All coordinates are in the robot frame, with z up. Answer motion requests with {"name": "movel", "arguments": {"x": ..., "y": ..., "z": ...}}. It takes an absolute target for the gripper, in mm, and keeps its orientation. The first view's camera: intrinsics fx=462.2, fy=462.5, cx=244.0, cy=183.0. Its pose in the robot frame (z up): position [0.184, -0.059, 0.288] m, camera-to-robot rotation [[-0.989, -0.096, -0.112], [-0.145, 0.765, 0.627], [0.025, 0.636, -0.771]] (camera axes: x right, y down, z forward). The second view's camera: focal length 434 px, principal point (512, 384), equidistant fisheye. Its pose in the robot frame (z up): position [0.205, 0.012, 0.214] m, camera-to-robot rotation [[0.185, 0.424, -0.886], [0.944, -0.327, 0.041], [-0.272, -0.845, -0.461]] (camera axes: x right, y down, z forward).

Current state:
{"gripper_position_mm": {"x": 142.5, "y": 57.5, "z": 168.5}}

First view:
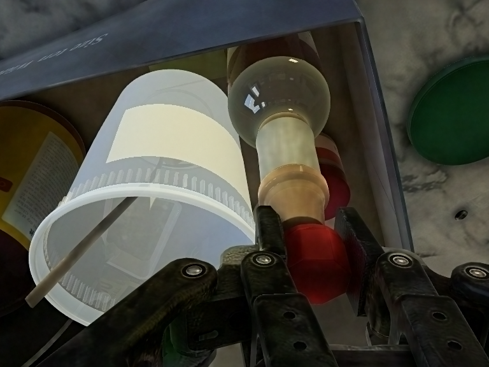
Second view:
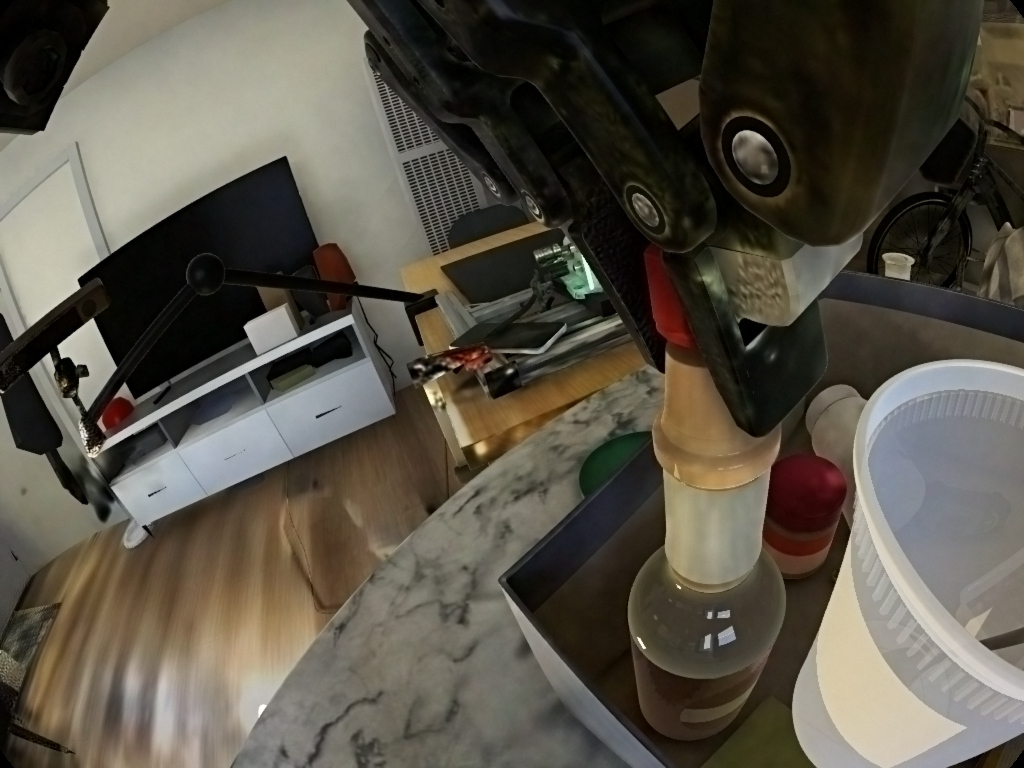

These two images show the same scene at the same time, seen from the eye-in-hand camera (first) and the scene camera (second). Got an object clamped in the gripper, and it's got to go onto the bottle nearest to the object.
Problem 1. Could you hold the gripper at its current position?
{"name": "movel", "arguments": {"x": 142.5, "y": 57.5, "z": 168.5}}
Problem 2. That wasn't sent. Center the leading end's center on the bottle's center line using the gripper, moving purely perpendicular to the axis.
{"name": "movel", "arguments": {"x": 146.0, "y": 53.7, "z": 168.5}}
